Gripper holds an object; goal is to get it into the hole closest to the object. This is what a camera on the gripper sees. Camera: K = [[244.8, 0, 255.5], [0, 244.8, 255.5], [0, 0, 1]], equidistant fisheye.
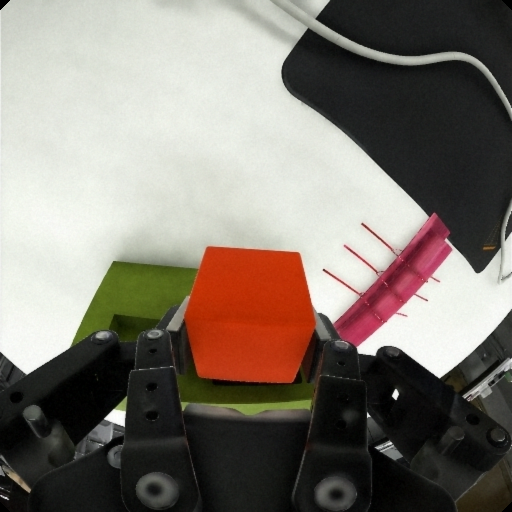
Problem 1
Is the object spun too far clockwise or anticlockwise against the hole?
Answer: clockwise
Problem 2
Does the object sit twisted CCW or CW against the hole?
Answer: It sits twisted 6.9° CW.
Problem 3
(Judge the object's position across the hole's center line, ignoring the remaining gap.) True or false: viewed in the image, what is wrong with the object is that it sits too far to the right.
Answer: False
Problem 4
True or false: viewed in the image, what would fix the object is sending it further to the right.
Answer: True
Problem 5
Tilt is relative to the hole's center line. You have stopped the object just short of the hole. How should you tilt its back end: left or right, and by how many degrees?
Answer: Right, 5.7°
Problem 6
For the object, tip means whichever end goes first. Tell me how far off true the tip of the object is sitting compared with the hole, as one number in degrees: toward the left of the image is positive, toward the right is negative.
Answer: -5.7°
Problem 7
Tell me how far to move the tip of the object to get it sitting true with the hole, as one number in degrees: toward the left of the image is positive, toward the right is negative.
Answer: 5.7°
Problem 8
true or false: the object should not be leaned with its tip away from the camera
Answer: true
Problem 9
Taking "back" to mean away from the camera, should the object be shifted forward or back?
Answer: back
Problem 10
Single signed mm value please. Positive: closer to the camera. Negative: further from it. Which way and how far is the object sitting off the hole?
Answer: 4
